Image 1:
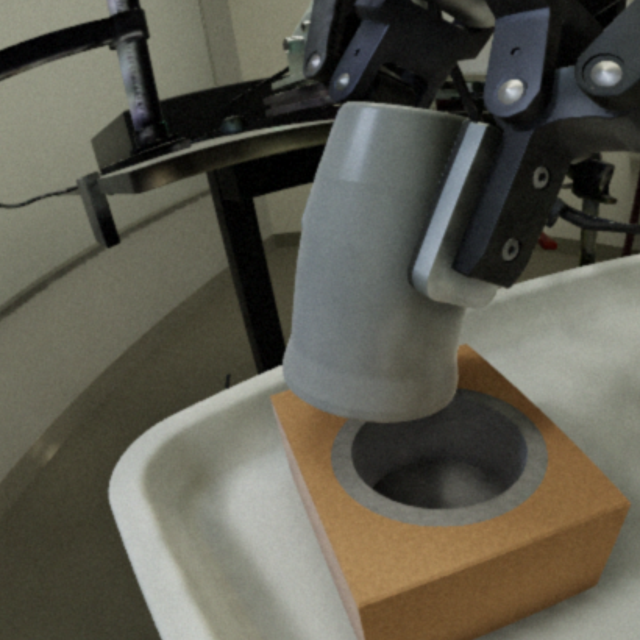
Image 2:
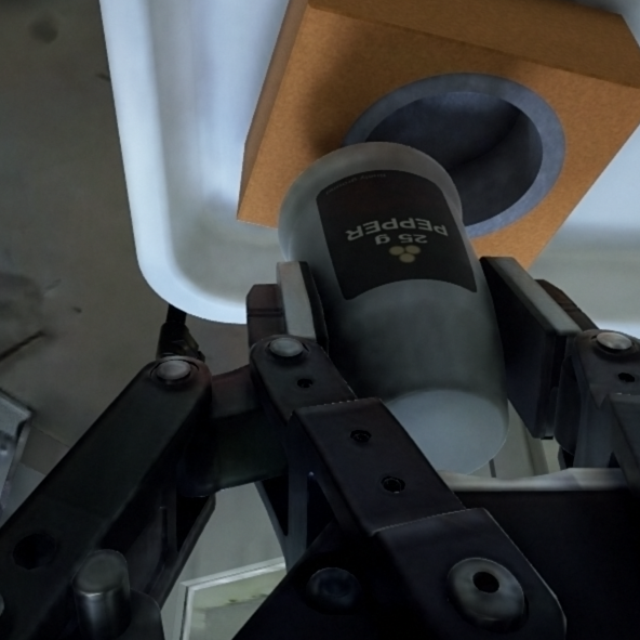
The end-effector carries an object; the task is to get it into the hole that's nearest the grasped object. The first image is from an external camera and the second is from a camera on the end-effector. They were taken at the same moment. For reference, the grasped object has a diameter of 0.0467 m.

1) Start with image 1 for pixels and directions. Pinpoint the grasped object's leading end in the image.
(370, 374)

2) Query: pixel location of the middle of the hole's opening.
(439, 445)

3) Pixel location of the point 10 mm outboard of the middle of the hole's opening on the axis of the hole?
(439, 414)

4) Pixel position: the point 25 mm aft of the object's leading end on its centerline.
(381, 289)

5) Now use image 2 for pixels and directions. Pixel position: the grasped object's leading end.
(367, 220)

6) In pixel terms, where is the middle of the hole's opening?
(447, 166)

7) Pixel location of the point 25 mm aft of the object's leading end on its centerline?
(384, 281)

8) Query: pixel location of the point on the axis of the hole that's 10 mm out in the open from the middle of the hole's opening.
(452, 192)

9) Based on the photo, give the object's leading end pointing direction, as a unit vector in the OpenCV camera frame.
[0.00, -0.55, 0.84]

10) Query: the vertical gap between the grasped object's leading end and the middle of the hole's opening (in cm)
1.51

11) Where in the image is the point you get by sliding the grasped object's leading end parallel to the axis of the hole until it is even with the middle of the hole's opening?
(364, 181)

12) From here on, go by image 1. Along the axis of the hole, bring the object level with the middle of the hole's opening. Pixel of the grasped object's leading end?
(375, 419)

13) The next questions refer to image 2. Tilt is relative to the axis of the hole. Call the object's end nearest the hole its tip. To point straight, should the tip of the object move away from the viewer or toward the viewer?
toward

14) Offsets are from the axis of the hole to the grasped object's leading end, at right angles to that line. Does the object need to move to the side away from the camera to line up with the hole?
No

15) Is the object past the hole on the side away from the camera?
Yes

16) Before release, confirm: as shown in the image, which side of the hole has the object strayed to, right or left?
Left

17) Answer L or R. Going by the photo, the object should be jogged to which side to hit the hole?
R

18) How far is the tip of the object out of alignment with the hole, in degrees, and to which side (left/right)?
8 degrees, left

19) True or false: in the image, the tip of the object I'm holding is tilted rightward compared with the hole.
False
